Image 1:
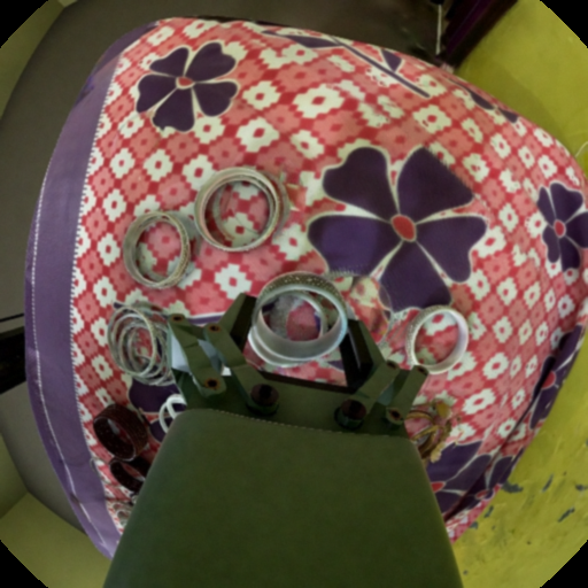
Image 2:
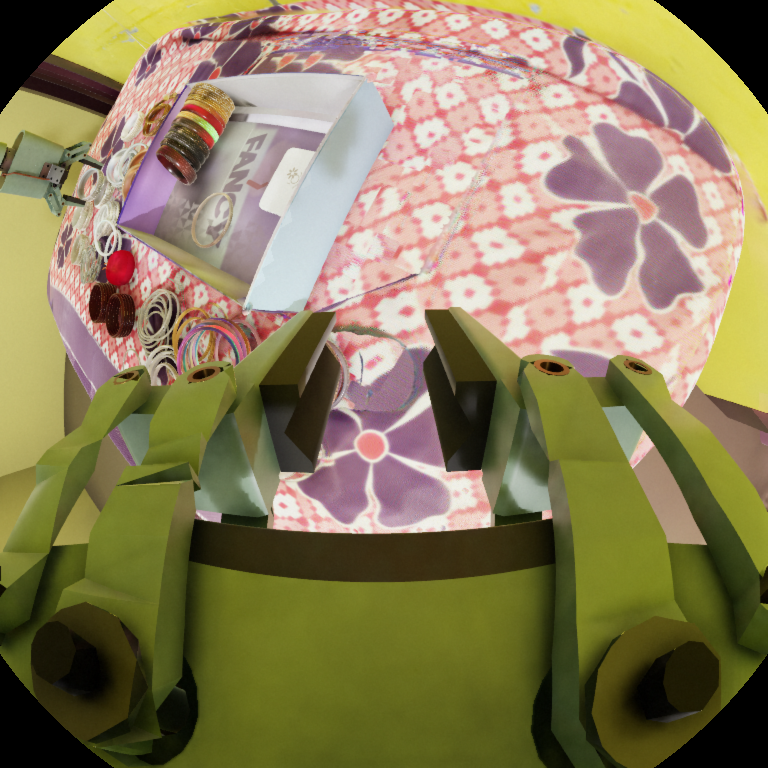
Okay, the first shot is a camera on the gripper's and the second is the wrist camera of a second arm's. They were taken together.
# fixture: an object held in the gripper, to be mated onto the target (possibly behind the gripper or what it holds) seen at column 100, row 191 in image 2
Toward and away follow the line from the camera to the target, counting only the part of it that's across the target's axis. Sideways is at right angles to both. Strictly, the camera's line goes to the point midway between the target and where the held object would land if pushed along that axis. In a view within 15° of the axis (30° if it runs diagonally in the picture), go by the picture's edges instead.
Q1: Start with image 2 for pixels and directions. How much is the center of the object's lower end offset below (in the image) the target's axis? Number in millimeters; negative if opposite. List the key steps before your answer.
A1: Leading end at [93, 185], target at [100, 191]
Gap along the axis ≈ 14.2 mm
Pushed straight on, it lands at [99, 187]
Its miss has a component of 3.7 px up in the image
Scale that way ≈ 0.52 px/mm
Offset = 3.7 / 0.52 = 7.1 mm
Answer: -7.1
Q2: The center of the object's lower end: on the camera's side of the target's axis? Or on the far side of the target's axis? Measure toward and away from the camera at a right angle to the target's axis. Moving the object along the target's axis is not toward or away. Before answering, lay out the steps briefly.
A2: Image 2: leading end at [93, 185], target at [100, 191]
Image 1: leading end at [300, 311], target at [286, 330]
Let g be the gap along the axis, d the offset away from image 2's camera, and s the offset downward in image 2
s ≈ -7.1 mm
In image 2 it looks 19.9 mm out along the axis: 0.95 g + 0.32 d = 19.9
In image 1 it looks -15.5 mm out along the axis: 0.27 g - 0.96 d + 0.01 s = -15.5
Solving: g = 14.2 mm, d = 20.1 mm
Answer: Far side
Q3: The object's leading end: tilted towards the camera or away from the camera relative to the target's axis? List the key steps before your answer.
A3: If it were straight, the object would be seen about 73° from end-on
It's seen about 50° from end-on
Its back end leans 73 - 50 = 23° towards the camera, so its leading end points away from the camera
Answer: Away
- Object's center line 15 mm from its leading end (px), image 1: [299, 323]
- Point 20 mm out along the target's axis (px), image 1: [285, 337]
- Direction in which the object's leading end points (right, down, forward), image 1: [0.05, -0.51, 0.86]
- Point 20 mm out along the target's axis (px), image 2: [92, 189]
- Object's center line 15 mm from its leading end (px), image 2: [88, 184]
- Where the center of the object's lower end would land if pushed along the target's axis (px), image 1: [300, 307]
